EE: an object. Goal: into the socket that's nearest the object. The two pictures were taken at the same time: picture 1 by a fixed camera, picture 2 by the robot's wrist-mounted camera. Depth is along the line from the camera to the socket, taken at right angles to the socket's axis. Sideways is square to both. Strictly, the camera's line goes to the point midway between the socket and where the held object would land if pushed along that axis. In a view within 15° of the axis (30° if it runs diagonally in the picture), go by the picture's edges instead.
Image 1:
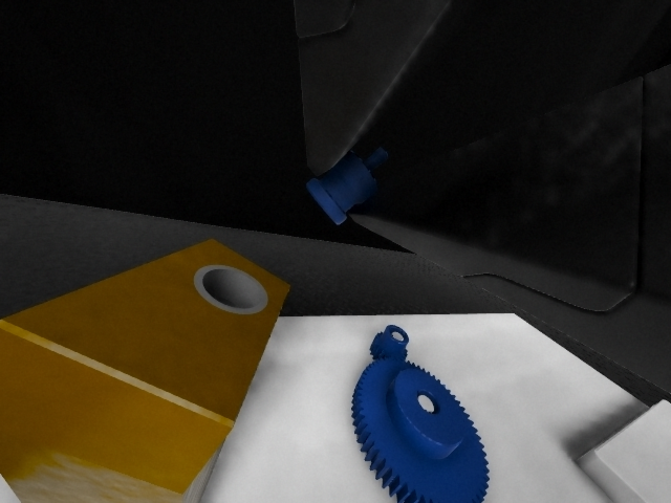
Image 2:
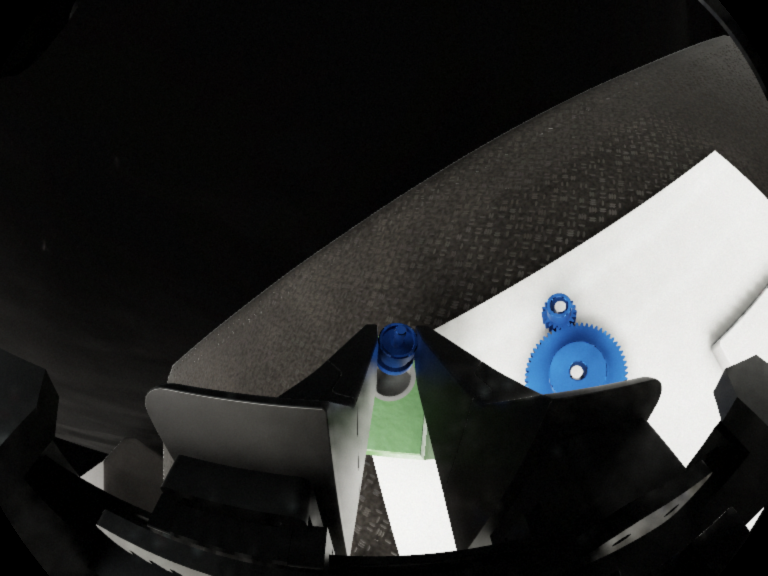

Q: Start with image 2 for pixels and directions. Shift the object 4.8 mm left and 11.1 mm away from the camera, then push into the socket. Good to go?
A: Not yet. Tilt the object's tail end 13° left and 8° away from the camera, pivoting on its leading end. Then make that move, and push it straight in.

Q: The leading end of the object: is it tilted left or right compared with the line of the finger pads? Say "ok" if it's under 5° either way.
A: ok
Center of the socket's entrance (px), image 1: [234, 287]
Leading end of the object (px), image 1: [322, 205]
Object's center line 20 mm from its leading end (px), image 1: [377, 158]
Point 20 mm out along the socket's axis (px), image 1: [262, 242]
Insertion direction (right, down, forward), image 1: [-0.57, 0.80, 0.20]
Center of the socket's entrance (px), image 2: [390, 377]
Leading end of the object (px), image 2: [393, 357]
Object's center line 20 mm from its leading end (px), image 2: [400, 333]
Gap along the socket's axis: 41.7 mm
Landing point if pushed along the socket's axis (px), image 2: [407, 391]
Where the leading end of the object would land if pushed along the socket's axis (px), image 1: [251, 312]

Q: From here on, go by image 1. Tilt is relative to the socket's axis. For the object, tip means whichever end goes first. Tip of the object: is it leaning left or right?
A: Left.

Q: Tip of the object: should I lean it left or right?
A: Right.

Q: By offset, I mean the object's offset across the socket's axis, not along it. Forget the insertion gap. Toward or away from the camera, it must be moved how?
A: Away from the camera

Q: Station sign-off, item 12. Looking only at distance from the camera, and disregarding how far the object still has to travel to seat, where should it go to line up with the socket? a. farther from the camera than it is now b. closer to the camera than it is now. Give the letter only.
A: a
